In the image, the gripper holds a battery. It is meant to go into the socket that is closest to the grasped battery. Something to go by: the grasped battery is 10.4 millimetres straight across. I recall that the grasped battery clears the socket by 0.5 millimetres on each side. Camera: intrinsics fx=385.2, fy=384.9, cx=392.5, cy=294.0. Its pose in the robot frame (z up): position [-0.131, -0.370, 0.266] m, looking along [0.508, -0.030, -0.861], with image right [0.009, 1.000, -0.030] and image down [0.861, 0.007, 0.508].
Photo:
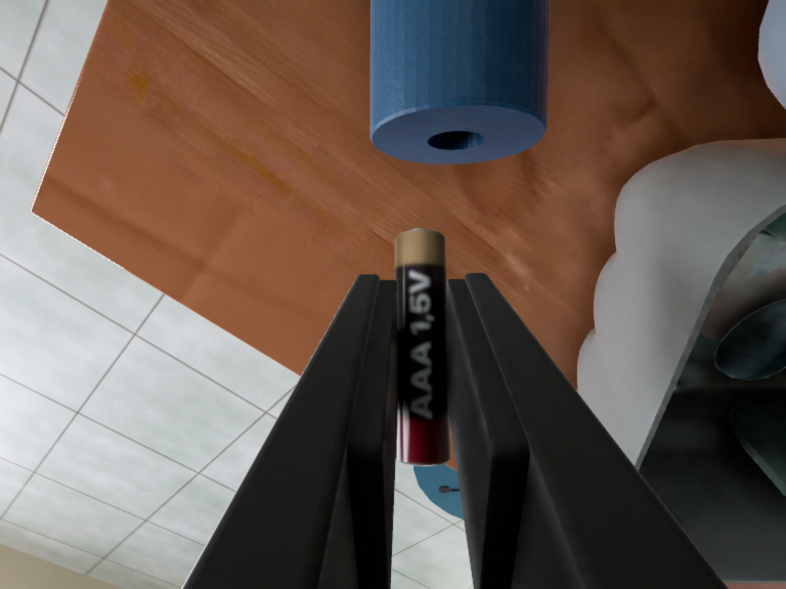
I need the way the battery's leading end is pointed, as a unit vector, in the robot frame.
[-0.76, -0.01, -0.65]

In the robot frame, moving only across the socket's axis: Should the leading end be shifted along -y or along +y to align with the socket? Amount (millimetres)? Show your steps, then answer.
Move right ≈ 7.0 mm, along [-0.04, 1.00, 0.07]
Move farther from the camera ≈ 0.9 mm, along [0.45, 0.08, -0.89]
y: 7.0 × 1.0 + 0.9 × 0.08 = 7.1 mm
Answer: 7.1 mm +y

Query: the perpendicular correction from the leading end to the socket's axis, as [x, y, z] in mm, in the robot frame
[0.1, 7.1, -0.2]

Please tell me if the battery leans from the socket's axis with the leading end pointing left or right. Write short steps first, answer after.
Leading end at [419, 230]
30 mm back along its center line: [421, 379]
If it were straight, that would be at [418, 374]
The difference has a component of 4.6 px right
At about 4.97 px/mm, that's 4.6 / 4.97 = 0.9 mm
Its rear end leans asin(0.9 / 30) = 2° that way, so its leading end points left
Answer: left

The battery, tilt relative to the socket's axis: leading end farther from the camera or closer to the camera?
farther

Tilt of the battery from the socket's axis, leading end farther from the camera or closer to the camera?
farther

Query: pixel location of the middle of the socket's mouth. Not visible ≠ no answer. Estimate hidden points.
[455, 141]

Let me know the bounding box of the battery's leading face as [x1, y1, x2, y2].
[396, 222, 443, 238]

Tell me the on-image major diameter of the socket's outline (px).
57

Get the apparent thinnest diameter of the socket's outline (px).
19

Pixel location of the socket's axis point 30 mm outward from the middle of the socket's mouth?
[453, 288]

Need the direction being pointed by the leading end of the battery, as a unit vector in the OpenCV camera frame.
[0.00, -0.99, 0.17]

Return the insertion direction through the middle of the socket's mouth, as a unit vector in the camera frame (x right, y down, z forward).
[0.01, -1.00, -0.06]

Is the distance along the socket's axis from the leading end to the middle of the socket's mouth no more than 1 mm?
no

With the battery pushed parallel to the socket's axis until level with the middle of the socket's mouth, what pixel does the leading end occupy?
[420, 140]
